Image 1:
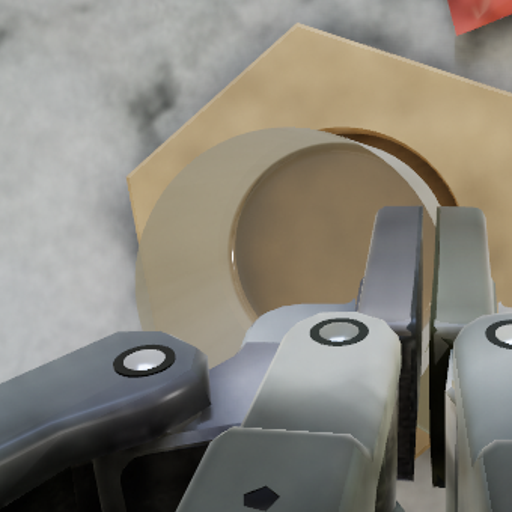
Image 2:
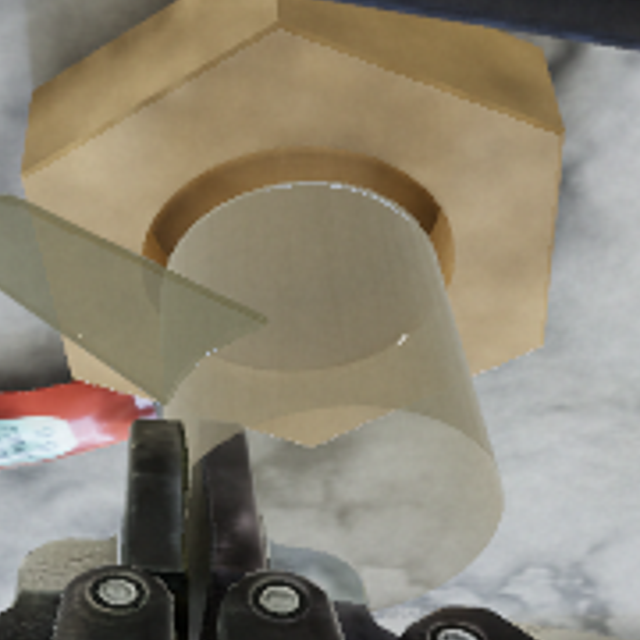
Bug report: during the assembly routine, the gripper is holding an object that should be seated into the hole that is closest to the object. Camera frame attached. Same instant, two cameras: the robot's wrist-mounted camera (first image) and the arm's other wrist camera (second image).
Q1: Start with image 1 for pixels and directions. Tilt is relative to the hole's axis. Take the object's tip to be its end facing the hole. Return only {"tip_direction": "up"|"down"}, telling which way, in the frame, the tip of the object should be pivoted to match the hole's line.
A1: {"tip_direction": "down"}
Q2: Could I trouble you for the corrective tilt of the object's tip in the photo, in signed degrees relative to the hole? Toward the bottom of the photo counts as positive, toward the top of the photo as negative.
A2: +2°
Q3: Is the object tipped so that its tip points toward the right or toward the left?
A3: Its tip points toward the right.
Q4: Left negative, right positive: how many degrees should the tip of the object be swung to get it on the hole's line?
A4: -3°
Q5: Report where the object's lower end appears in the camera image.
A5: (339, 253)
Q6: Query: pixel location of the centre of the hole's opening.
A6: (341, 252)
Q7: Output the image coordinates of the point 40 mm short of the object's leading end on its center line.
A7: (297, 279)
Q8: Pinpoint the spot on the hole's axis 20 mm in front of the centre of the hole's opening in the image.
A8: (329, 259)
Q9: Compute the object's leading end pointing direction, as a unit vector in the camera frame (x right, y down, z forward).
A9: [0.15, -0.05, 0.99]
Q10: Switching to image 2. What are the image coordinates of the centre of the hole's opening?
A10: (297, 267)
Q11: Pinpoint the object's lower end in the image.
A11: (298, 282)
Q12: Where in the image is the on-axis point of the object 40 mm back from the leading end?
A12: (327, 477)
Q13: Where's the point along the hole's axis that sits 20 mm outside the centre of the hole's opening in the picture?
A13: (303, 360)
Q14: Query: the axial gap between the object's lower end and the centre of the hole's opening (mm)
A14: 3 mm
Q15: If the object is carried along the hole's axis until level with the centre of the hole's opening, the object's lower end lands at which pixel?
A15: (297, 267)
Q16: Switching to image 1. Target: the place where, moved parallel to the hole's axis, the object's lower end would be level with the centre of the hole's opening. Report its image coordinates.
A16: (341, 252)
